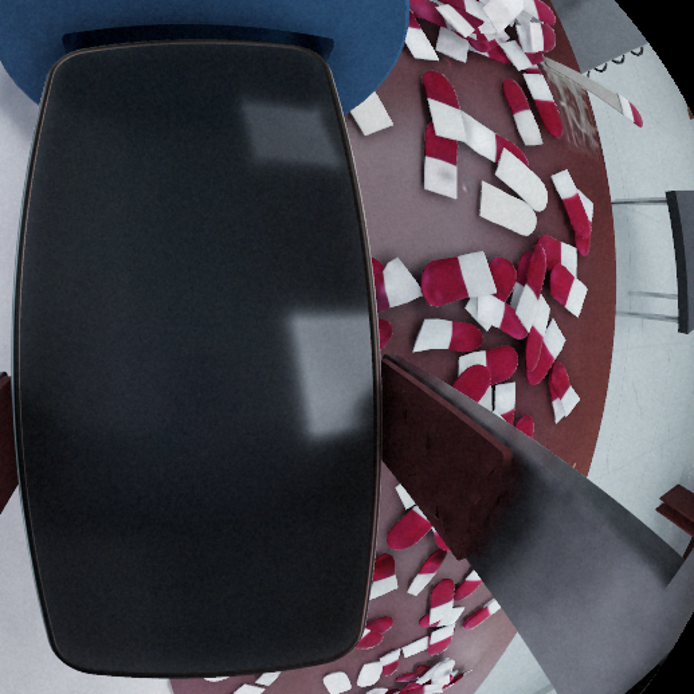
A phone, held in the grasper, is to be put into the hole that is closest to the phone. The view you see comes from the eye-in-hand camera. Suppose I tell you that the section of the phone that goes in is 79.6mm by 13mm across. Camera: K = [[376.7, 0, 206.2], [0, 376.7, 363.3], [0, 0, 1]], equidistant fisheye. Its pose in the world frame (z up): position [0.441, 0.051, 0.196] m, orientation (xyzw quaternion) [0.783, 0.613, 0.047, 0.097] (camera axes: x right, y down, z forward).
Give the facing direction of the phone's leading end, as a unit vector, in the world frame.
[-0.95, 0.19, -0.25]
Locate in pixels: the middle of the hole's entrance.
(198, 42)
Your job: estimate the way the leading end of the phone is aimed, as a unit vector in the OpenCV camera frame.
[-0.03, -1.00, 0.04]
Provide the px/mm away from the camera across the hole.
2.3
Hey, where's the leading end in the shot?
(188, 51)
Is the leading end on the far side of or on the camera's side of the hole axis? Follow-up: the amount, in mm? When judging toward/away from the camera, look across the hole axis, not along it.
Camera's side, 0.5 mm
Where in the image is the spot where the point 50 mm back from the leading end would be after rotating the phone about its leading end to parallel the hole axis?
(184, 186)
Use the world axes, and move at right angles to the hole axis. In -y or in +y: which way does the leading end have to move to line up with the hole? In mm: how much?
+y, 2.6 mm
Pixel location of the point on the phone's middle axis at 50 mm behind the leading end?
(191, 188)
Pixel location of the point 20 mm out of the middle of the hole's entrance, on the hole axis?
(197, 83)
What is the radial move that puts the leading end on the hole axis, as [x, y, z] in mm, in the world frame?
[0.8, 2.6, -0.7]
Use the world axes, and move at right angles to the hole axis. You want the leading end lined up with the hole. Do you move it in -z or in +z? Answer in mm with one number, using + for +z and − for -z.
-0.7
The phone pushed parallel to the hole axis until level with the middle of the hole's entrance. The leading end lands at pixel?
(189, 41)
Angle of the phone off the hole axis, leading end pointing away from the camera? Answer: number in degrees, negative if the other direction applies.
-1
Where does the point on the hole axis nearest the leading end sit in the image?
(198, 52)
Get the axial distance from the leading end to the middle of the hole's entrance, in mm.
5.4 mm
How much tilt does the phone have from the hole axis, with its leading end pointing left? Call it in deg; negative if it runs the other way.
2
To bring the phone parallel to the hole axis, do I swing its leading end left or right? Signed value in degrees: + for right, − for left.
2
